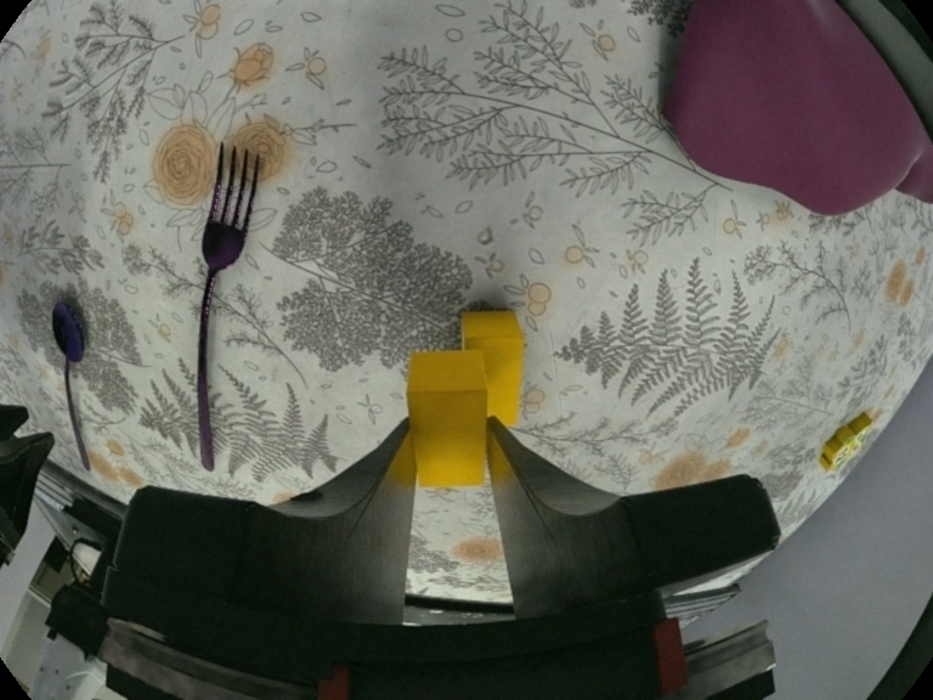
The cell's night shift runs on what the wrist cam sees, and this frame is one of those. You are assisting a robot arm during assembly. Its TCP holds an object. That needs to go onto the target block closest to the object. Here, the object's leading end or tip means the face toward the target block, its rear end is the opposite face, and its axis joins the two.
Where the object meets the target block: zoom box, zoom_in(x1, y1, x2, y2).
zoom_in(320, 270, 570, 520)
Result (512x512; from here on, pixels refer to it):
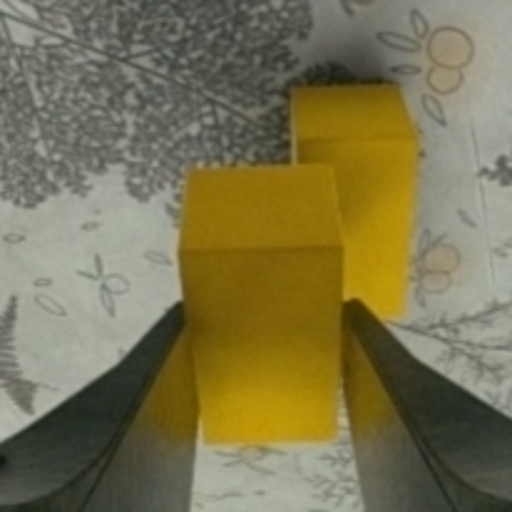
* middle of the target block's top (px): (355, 238)
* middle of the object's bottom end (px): (264, 270)
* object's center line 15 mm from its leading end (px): (265, 322)
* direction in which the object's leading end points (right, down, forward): [-0.05, -0.53, 0.84]
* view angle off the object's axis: 40 deg
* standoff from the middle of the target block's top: 13.4 mm
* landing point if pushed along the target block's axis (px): (263, 231)
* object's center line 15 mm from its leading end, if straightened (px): (265, 321)
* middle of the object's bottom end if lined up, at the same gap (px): (362, 277)
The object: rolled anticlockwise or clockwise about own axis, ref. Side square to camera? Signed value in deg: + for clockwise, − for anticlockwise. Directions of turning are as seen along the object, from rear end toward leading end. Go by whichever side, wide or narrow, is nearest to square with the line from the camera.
-1
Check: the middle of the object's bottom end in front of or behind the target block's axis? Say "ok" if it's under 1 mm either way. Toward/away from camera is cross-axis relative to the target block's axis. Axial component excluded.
in front
